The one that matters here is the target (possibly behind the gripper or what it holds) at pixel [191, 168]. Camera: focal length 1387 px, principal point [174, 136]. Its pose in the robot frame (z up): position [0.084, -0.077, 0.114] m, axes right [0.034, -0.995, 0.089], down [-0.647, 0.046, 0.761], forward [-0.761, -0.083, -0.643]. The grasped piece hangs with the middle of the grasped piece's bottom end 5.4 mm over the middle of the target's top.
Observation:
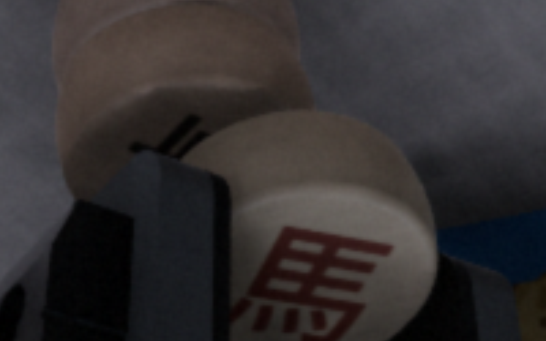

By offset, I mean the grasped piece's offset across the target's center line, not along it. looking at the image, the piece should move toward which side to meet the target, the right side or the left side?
the left side

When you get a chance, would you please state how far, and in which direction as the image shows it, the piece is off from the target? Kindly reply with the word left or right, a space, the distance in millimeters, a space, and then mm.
right 8.0 mm

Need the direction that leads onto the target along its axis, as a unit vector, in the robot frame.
[0.00, 0.00, -1.00]

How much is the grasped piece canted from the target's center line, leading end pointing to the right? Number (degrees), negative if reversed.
-2

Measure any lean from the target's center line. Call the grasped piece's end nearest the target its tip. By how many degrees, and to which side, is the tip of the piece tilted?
2° to the left

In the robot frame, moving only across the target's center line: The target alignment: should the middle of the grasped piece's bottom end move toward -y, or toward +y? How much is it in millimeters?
8.0 mm +y

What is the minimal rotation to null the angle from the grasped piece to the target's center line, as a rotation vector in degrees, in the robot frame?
[-1, -8, 0]

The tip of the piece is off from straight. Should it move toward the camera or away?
toward

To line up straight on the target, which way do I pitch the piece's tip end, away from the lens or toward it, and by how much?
Toward the lens, 8°

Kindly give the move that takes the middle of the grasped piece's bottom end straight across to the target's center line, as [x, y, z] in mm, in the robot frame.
[-0.7, 8.0, 0.0]

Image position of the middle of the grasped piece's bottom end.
[283, 204]

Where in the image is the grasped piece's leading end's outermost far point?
[293, 290]

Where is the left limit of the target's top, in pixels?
[63, 187]

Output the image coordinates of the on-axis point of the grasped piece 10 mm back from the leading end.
[301, 285]

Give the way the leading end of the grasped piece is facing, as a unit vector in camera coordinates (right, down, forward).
[-0.10, -0.67, 0.74]

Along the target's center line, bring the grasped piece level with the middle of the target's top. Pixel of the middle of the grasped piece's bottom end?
[275, 159]

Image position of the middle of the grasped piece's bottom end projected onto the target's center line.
[196, 213]
